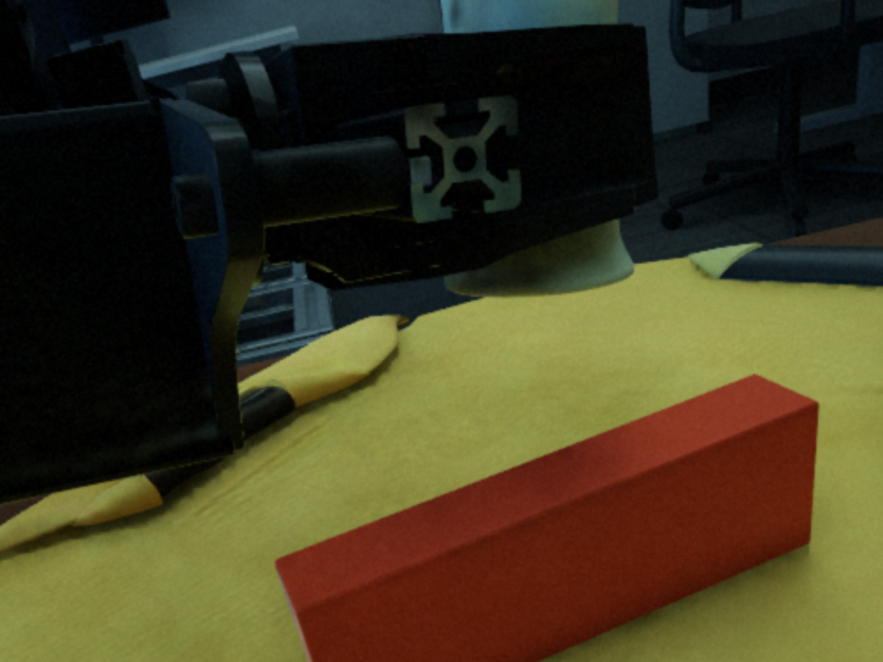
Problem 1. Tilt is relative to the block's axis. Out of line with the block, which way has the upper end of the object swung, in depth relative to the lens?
Away from the lens
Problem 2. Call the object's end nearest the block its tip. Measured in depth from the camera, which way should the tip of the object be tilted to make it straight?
Away from the camera
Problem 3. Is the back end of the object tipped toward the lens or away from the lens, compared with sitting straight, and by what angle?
Away from the lens, 10°
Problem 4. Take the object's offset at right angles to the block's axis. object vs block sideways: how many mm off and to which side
1.4 mm, right
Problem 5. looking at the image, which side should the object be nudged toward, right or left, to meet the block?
left
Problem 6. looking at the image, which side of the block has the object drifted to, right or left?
right
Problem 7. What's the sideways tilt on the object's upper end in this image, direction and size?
Right, 5°
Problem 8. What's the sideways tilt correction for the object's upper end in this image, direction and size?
Left, 5°
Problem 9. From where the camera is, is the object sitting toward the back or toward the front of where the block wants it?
back
